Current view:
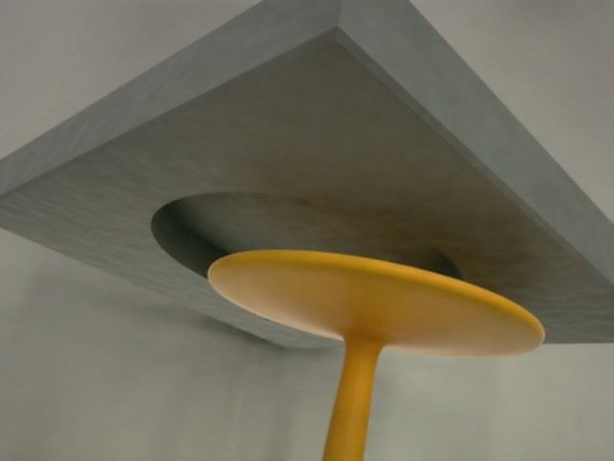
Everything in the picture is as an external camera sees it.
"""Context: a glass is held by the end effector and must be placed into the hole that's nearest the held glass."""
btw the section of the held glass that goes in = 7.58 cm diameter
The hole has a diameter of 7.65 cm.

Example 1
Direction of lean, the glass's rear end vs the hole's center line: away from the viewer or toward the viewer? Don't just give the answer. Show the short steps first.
Leading end at [370, 307]
20 mm back along its center line: [354, 394]
If it were straight, that would be at [355, 394]
The difference has a component of 1.0 px away from the viewer
At about 0.78 px/mm, that's 1.0 / 0.78 = 1.3 mm
Its rear end leans asin(1.3 / 20) = 4° that way, so its leading end points toward the viewer
So: Away
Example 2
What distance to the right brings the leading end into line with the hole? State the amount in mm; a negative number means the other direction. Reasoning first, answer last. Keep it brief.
Leading end at [370, 307], hole at [304, 267]
Gap along the axis ≈ 8.5 mm
Pushed straight in, it lands at [375, 272]
Its miss has a component of 71.4 px to the right
Scale that way ≈ 4.15 px/mm
Offset = 71.4 / 4.15 = 17.2 mm
So: -17.2
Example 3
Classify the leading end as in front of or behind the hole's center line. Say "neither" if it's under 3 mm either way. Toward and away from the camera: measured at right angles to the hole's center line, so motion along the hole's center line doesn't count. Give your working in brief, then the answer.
Leading end at [370, 307], hole at [304, 267]
Gap along the axis ≈ 8.5 mm
Pushed straight in, it lands at [375, 272]
Its miss has a component of 8.0 px toward the viewer
Scale that way ≈ 1.4 px/mm
Offset = 8.0 / 1.4 = 5.7 mm
So: In front
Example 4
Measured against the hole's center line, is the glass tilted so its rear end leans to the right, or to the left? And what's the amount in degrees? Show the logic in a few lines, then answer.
Leading end at [370, 307]
20 mm back along its center line: [354, 394]
If it were straight, that would be at [355, 394]
The difference has a component of 0.9 px to the left
At about 4.58 px/mm, that's 0.9 / 4.58 = 0.2 mm
Its rear end leans asin(0.2 / 20) = 1° that way, so its leading end points to the right
So: Left, 1°
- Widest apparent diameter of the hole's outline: 318 px
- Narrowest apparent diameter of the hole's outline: 108 px
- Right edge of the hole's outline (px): [458, 297]
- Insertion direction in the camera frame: [0.20, -0.90, 0.39]
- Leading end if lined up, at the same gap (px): [297, 299]
